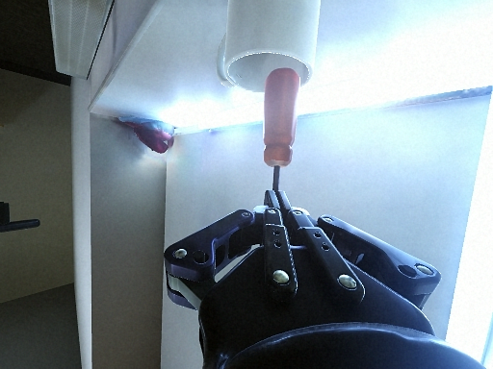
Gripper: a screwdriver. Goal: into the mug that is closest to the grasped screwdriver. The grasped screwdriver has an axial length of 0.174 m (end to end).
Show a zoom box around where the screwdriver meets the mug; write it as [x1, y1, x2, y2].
[210, 0, 440, 230]
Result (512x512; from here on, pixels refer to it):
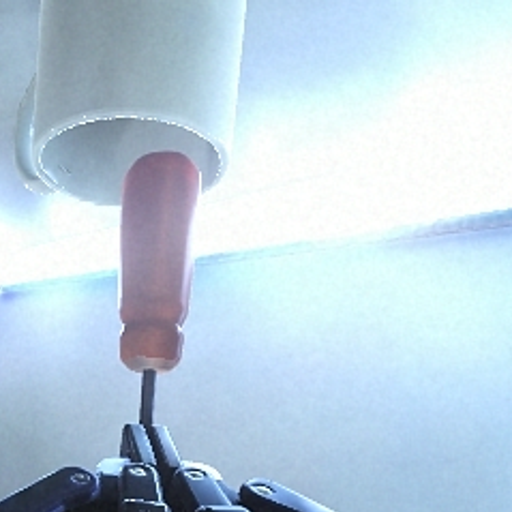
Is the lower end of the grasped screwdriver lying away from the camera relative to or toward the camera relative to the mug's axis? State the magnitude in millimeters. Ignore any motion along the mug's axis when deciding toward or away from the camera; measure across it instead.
16.7 mm toward
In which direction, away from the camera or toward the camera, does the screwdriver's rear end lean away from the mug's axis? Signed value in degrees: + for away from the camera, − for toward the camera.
-11
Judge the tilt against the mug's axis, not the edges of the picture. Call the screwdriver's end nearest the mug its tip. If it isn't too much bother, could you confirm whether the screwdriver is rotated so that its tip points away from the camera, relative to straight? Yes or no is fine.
Yes
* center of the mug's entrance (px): (128,172)
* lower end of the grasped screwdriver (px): (162,173)
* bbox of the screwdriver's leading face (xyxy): [126, 148, 198, 194]
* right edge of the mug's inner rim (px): (219,174)
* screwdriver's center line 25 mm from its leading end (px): (158,228)
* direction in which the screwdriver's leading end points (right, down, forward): [0.07, -0.99, 0.09]
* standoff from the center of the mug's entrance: 7.8 mm
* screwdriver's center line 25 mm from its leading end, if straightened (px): (156,233)
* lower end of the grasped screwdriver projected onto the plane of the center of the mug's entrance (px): (163,154)
